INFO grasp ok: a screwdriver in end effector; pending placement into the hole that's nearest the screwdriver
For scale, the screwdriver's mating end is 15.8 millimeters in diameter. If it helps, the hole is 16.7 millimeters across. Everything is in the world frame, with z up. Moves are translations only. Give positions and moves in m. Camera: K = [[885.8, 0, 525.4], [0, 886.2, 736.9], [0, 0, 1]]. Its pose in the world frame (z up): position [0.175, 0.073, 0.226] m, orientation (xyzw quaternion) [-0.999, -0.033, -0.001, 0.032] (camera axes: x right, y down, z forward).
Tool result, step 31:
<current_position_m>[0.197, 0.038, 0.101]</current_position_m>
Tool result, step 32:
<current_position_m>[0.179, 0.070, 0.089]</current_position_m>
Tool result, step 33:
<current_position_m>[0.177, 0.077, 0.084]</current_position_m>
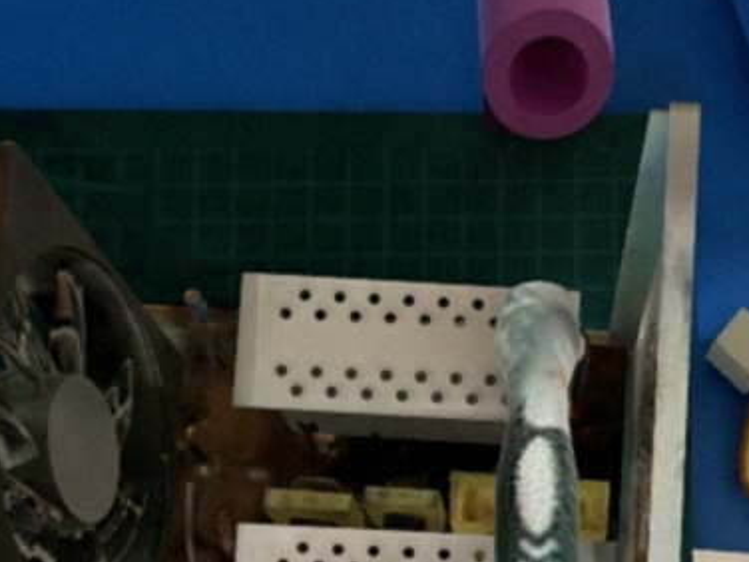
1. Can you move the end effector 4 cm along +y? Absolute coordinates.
[0.177, 0.117, 0.084]
